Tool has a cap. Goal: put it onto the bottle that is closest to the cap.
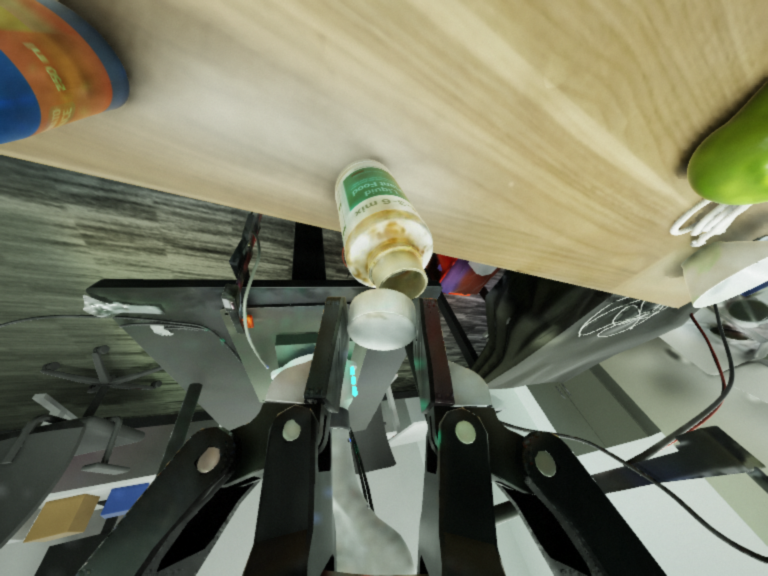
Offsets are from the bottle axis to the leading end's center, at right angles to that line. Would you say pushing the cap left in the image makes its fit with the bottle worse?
Yes
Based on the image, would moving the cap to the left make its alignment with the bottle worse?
Yes
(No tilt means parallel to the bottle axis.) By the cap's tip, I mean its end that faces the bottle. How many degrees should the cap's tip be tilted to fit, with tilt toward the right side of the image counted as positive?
-14.2°
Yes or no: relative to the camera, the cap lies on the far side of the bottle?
Yes
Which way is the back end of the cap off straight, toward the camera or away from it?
Toward the camera, by 4.8°.
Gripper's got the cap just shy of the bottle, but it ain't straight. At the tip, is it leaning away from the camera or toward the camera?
Away
